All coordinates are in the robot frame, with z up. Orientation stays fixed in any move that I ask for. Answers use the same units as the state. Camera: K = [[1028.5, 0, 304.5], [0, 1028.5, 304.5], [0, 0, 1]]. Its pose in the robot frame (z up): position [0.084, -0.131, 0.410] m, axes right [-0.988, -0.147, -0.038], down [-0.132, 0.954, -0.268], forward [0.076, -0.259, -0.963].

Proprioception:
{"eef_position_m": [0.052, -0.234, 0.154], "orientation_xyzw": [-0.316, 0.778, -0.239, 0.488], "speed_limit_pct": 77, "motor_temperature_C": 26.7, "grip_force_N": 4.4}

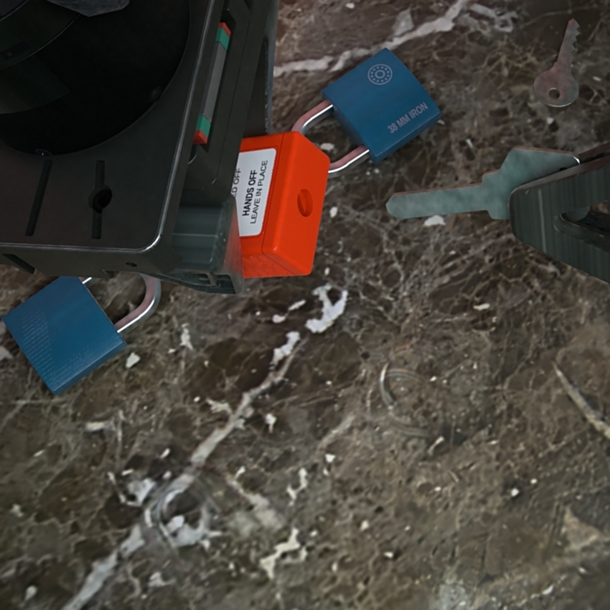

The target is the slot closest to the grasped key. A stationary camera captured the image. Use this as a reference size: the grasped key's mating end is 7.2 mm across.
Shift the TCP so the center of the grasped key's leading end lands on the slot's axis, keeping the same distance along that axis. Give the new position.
[0.052, -0.238, 0.154]
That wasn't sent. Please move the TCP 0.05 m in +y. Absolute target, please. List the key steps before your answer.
Now at [0.052, -0.234, 0.154]
Move by [0.000, 0.050, 0.000]
x: 0.052 + 0.000 = 0.052
y: -0.234 + 0.050 = -0.184
z: 0.154 + 0.000 = 0.154
So: [0.052, -0.184, 0.154]
